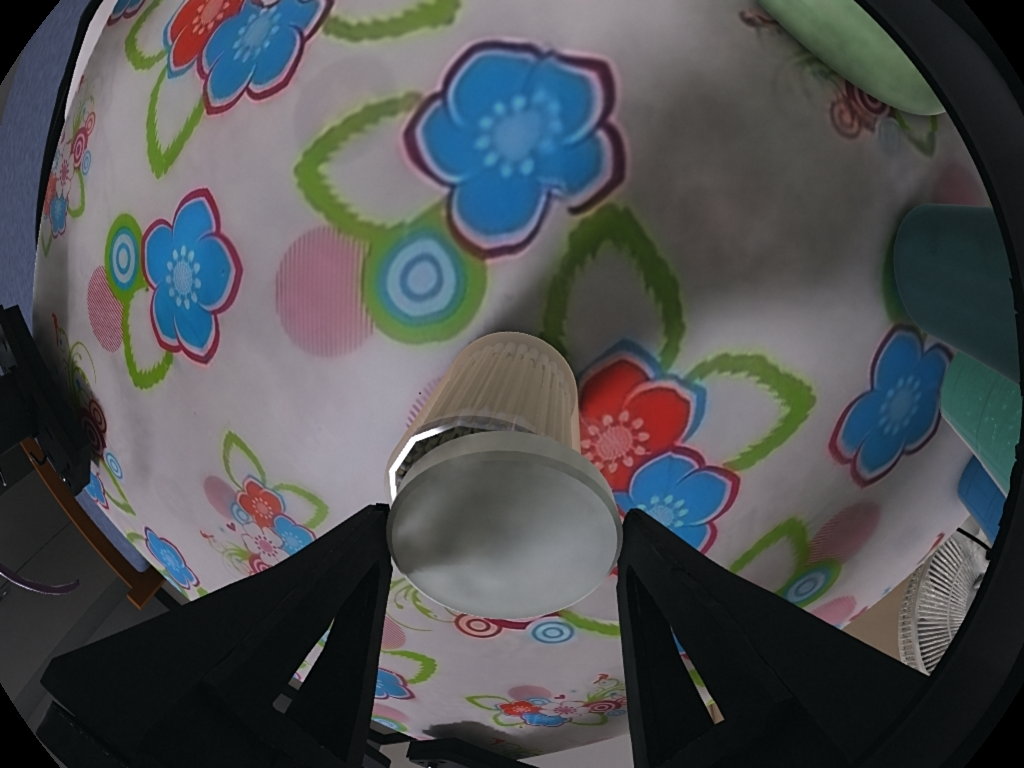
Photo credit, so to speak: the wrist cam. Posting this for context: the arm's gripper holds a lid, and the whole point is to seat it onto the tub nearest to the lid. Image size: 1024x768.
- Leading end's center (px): [505, 528]
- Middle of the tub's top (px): [480, 506]
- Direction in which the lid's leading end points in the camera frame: [0.00, -0.37, 0.93]
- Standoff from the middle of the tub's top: 6.9 mm

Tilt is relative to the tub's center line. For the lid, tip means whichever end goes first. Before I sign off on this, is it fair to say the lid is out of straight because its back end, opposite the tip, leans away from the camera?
No

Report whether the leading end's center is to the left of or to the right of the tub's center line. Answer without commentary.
Right

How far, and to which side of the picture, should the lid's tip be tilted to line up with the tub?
6.4° to the right

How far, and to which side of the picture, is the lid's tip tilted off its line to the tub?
6.4° to the left
